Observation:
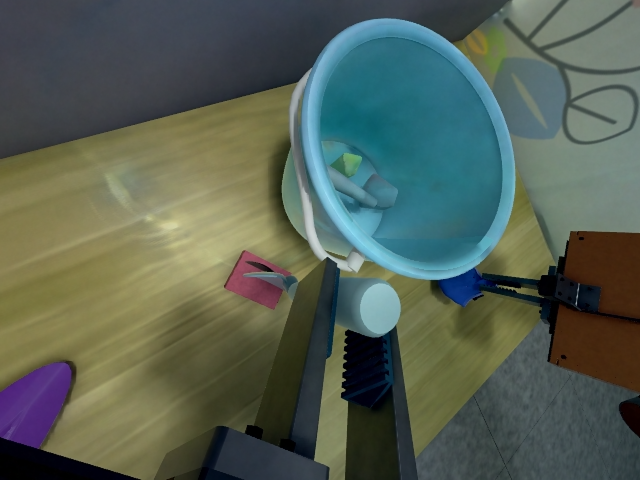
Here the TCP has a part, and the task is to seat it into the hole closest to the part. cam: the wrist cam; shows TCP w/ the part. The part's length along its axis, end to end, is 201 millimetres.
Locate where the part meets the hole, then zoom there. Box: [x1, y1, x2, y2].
[230, 240, 330, 340]
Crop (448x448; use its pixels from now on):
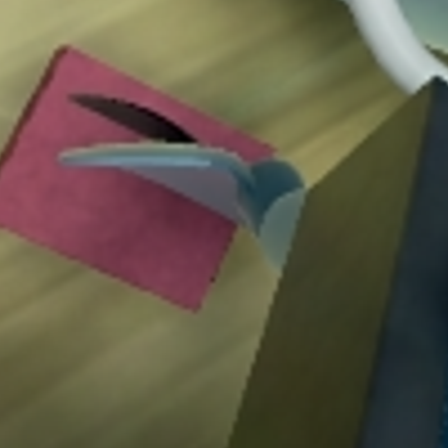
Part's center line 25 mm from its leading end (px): [197, 188]
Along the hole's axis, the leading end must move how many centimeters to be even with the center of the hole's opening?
Can't tell exactly when looking along the axis: probably 0.00 to 3.00 cm. A look from the side would settle it.
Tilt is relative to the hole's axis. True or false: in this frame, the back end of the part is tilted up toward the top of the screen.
True
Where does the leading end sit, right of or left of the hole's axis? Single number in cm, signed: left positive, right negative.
-0.09
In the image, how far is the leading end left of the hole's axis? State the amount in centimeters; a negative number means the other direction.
-0.09
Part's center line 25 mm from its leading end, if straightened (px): [195, 196]
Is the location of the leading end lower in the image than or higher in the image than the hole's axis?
Lower
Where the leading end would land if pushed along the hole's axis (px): [154, 178]
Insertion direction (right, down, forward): [-0.37, 0.07, 0.92]
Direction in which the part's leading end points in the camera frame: [-0.40, 0.13, 0.91]
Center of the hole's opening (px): [151, 125]
